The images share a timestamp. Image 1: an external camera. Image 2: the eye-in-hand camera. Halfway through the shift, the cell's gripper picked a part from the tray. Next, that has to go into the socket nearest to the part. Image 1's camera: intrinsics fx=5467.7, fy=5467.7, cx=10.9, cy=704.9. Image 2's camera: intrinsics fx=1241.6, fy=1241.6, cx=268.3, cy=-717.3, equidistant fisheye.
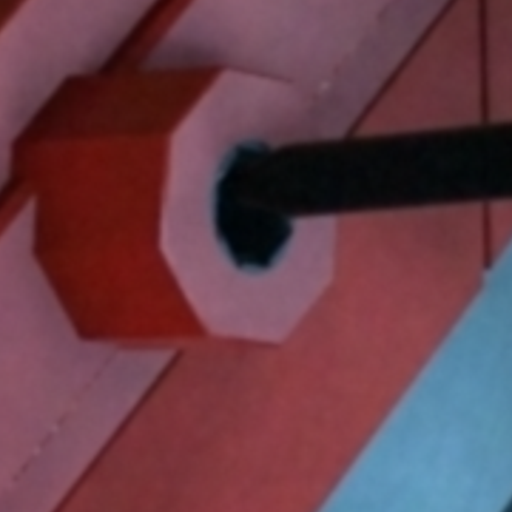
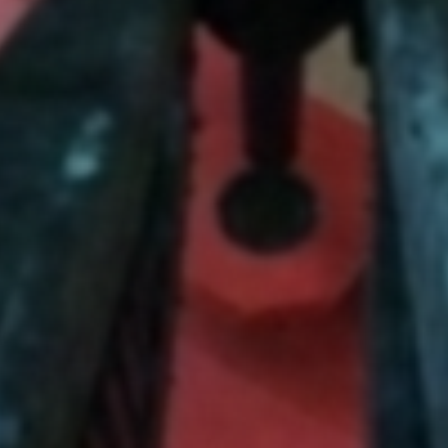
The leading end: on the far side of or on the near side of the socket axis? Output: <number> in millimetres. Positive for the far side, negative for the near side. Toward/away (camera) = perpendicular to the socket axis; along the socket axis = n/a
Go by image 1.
-4
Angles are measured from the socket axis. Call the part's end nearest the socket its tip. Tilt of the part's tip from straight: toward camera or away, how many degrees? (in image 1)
Away, 8°
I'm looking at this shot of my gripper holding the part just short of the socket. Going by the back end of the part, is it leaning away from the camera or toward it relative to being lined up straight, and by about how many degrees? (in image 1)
Toward the camera, 8°
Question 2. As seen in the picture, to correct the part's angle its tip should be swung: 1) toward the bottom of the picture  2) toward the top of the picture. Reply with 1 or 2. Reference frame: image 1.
2
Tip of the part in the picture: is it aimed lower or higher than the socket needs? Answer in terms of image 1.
lower
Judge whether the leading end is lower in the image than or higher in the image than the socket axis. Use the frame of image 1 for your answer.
Higher
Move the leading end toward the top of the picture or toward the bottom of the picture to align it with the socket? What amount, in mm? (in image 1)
2 mm down
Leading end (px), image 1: [241, 185]
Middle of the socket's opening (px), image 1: [253, 207]
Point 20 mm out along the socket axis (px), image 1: [449, 199]
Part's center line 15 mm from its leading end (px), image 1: [371, 173]
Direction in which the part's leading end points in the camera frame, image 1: [-0.64, -0.01, 0.77]
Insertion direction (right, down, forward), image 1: [-0.74, -0.03, 0.67]
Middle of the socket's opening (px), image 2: [267, 209]
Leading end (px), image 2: [270, 166]
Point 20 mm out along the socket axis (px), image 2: [270, 165]
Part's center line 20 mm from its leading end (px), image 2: [271, 87]
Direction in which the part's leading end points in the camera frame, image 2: [0.00, 0.89, 0.45]
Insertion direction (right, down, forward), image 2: [-0.02, 0.82, 0.57]
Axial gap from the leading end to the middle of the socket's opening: 2 mm
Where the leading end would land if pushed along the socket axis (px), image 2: [270, 171]
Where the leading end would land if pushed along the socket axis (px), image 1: [220, 186]
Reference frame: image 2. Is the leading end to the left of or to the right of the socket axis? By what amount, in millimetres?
0 mm
